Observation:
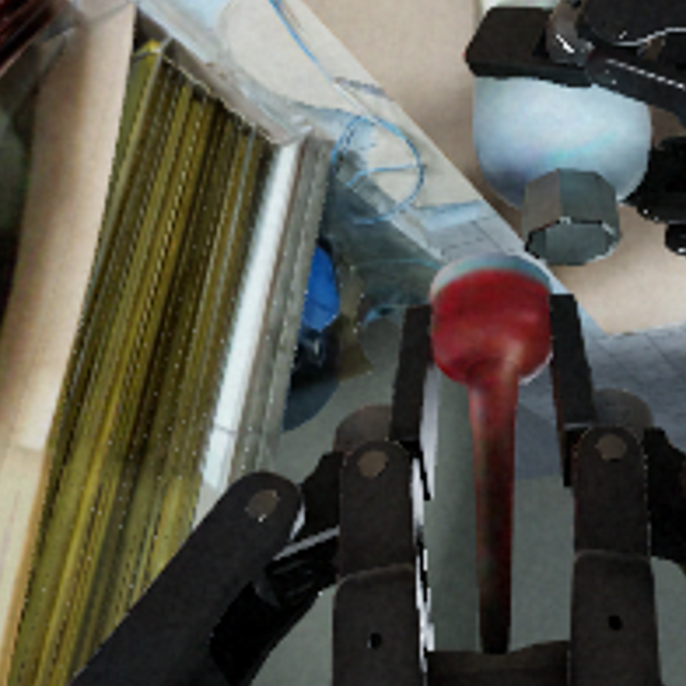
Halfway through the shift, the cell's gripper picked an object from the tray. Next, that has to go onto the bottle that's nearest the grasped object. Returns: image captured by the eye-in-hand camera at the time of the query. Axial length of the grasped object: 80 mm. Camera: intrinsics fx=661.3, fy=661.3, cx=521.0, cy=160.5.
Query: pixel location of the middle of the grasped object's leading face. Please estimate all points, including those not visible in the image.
(491, 292)
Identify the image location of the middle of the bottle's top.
(571, 244)
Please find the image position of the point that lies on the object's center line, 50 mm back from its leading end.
(496, 493)
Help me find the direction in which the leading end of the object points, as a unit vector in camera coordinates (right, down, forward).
[-0.05, -0.64, 0.77]
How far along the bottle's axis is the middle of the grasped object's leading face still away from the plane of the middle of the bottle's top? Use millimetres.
10.8 mm
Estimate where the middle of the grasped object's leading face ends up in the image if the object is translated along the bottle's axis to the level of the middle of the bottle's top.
(491, 255)
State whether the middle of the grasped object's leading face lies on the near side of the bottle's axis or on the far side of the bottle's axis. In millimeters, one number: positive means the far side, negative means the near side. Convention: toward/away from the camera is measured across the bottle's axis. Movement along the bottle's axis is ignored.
3.8
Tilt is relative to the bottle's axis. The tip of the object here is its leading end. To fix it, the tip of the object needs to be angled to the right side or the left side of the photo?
It needs to be angled to the right side.
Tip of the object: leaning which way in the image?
Left
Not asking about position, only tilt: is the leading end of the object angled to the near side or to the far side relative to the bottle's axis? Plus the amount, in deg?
far side, 14 degrees
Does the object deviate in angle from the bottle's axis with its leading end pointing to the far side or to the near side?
far side
